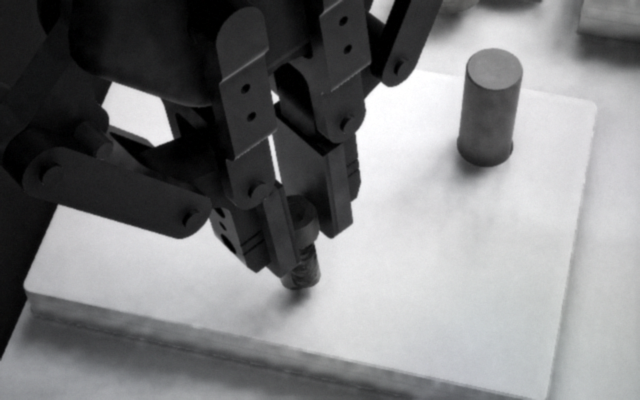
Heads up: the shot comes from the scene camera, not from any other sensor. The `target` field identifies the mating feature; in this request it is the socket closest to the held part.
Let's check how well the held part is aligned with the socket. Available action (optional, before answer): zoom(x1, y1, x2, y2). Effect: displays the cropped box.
zoom(240, 220, 390, 370)
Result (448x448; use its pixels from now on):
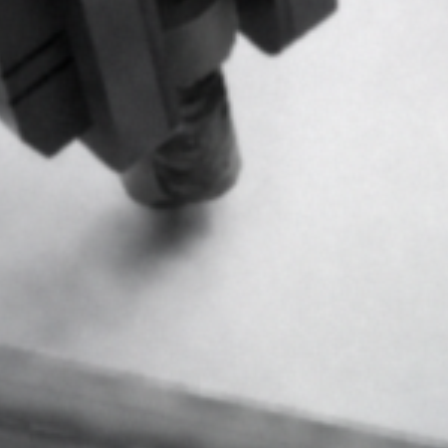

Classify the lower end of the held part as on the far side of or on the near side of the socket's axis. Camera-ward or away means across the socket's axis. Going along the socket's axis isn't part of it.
Near side

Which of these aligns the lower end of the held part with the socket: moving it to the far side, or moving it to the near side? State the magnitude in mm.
3.3 mm to the far side

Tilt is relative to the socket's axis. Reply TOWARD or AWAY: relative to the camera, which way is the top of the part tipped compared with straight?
AWAY

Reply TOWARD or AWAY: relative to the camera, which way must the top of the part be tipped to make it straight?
TOWARD

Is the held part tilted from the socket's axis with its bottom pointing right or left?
Right

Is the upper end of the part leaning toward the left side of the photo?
Yes
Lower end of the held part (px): (199, 171)
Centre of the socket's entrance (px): (164, 166)
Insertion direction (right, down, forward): [0.02, 0.56, 0.83]
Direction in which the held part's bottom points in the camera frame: [0.13, 0.65, 0.75]
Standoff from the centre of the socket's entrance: 4.2 mm
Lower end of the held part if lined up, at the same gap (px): (162, 144)
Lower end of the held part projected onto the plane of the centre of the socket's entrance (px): (200, 194)
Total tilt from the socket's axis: 9°
